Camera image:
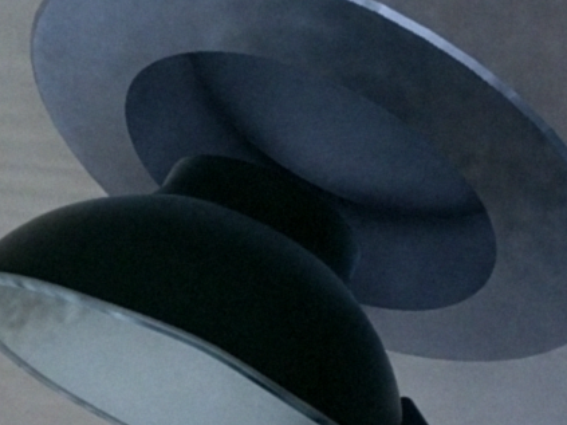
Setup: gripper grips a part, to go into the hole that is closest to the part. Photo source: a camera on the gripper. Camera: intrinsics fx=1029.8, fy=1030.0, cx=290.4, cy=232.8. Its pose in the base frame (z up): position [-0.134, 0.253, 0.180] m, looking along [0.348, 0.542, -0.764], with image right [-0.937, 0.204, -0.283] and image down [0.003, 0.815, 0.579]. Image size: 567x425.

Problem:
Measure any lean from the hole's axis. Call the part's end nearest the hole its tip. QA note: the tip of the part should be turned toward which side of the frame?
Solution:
Right

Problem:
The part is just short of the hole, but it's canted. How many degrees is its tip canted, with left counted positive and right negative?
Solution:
+2°

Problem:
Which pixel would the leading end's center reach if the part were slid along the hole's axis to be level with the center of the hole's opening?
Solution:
(275, 196)

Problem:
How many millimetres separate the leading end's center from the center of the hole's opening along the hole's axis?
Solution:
4 mm

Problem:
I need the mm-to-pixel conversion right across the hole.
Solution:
6.2

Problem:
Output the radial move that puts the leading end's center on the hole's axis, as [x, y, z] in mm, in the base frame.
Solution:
[-5.5, -1.2, 1.8]

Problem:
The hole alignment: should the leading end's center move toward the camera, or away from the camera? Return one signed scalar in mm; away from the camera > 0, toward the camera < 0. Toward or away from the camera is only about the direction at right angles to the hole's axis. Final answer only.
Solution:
-5

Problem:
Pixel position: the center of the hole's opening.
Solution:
(302, 196)

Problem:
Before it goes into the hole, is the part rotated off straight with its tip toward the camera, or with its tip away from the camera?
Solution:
It's rotated with its tip toward the camera.

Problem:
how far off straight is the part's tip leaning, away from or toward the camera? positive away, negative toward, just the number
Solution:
-3°

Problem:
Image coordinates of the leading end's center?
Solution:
(264, 217)

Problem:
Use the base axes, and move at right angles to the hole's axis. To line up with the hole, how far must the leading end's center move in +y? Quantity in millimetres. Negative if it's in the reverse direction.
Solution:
-1

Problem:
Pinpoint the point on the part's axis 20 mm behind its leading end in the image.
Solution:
(211, 323)

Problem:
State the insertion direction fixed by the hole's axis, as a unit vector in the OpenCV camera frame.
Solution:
[0.42, -0.79, 0.44]

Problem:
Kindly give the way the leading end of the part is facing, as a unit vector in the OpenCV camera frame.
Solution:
[0.40, -0.83, 0.39]

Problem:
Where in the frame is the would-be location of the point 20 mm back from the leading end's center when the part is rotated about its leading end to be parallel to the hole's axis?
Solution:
(209, 319)
